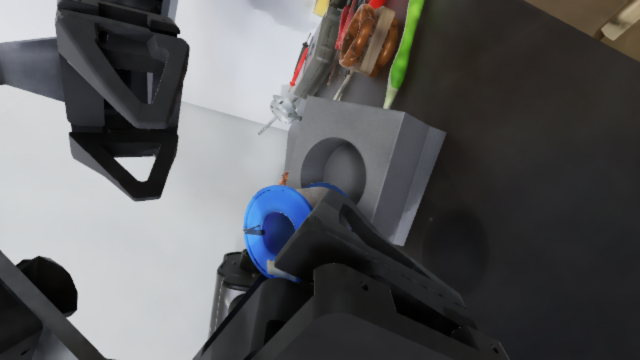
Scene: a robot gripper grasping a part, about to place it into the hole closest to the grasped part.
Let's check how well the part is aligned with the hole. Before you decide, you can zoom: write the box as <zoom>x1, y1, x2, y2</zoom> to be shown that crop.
<zoom>180, 60, 430, 310</zoom>
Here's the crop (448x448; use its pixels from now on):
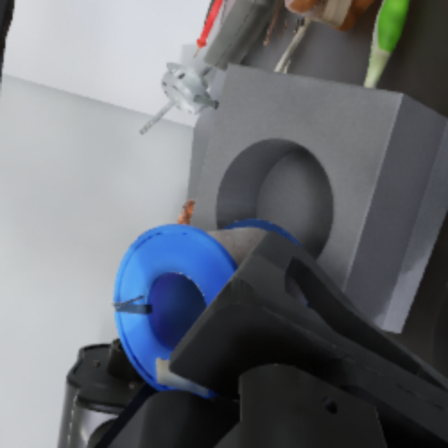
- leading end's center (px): (256, 287)
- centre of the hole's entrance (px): (269, 209)
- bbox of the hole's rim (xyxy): [215, 138, 333, 281]
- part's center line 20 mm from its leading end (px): (221, 298)
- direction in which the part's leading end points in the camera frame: [0.55, -0.05, 0.83]
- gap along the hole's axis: 2.9 mm
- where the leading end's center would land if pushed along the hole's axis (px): (261, 287)

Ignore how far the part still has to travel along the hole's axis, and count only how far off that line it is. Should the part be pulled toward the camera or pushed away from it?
pulled

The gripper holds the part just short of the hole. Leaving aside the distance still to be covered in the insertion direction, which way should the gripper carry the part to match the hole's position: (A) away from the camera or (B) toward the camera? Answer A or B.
B

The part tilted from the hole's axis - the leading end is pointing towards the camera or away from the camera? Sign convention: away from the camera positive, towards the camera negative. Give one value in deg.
3

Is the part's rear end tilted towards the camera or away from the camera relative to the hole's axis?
towards

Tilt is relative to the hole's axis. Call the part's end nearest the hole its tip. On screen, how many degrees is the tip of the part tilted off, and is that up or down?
5°, up
